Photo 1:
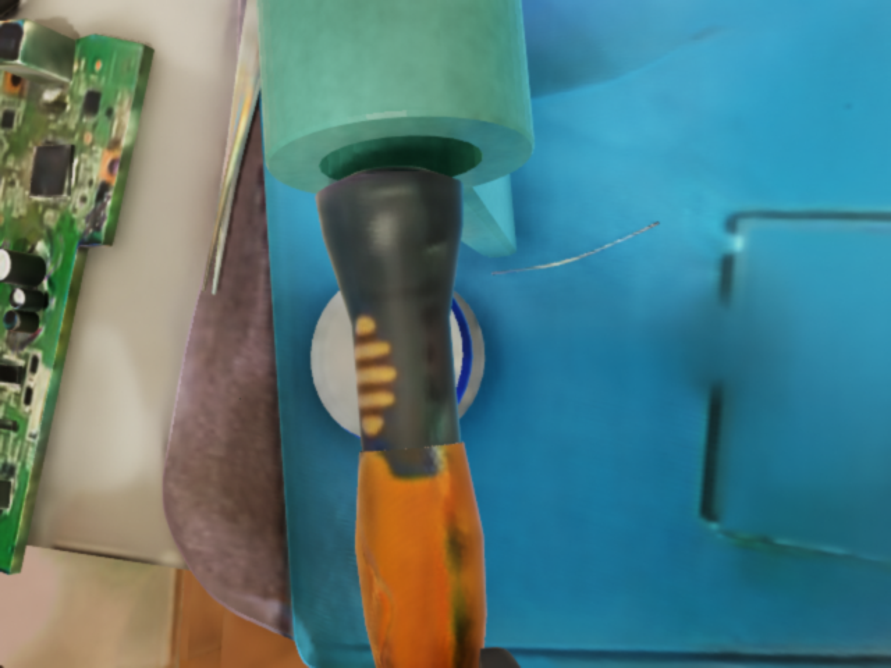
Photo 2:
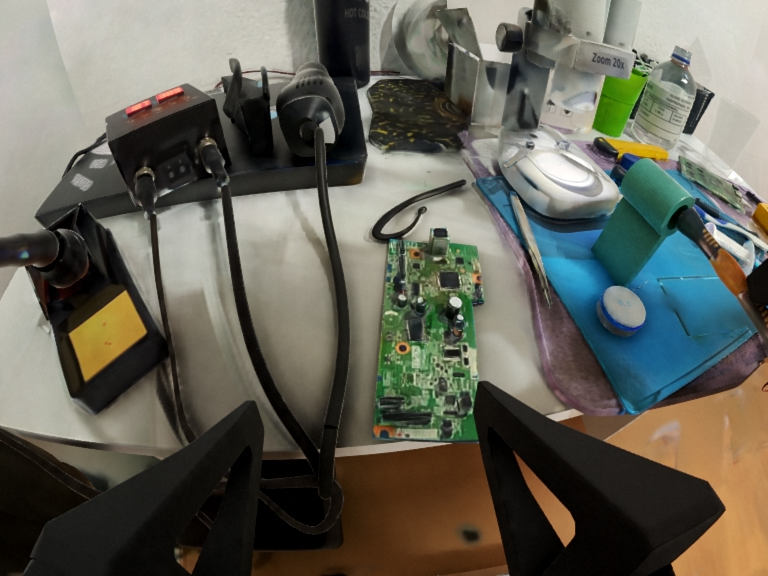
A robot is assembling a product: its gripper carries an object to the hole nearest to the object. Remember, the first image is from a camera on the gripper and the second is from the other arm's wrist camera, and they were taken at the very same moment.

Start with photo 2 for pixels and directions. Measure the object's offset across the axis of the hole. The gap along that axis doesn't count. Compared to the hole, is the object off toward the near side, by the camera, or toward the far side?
Toward the near side, 1.6 mm.
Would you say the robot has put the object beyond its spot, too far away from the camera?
No
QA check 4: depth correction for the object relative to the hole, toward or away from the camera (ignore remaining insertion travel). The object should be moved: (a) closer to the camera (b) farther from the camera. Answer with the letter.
b
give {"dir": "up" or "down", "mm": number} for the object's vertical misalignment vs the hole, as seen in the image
{"dir": "up", "mm": 3.3}
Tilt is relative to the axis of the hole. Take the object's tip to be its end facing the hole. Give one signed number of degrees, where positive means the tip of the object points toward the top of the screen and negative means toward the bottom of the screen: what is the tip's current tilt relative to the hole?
2
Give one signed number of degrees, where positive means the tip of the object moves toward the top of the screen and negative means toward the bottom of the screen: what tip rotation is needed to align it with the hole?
-2
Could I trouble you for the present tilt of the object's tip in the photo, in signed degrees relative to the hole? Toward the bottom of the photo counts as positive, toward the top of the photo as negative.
-2°
